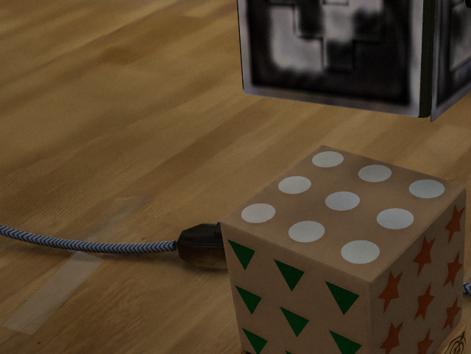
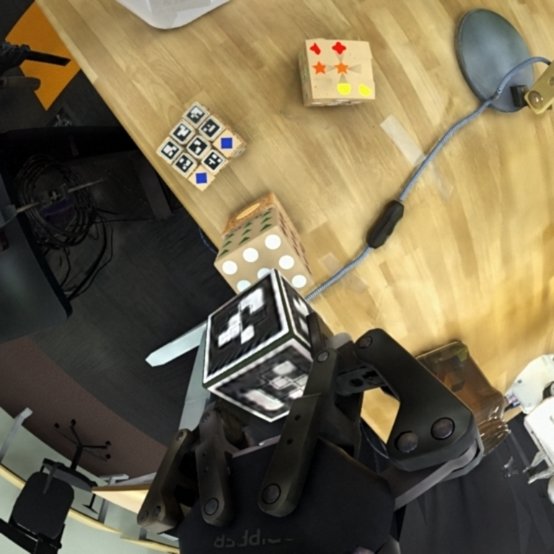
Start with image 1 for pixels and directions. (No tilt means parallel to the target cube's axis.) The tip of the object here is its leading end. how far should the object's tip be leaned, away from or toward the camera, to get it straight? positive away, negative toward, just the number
+7°
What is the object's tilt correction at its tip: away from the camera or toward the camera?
The tip needs 7° away from the camera.
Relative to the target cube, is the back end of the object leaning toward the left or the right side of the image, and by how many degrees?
Toward the right side, 2 degrees
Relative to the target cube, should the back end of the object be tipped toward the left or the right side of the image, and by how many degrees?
Toward the left side, 2 degrees
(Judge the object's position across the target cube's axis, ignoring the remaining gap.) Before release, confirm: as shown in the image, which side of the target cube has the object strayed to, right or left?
Right
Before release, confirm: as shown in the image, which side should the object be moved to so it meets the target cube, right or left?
Left
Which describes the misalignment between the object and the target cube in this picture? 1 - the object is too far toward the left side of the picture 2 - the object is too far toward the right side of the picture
2
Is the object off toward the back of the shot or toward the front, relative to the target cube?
Toward the back
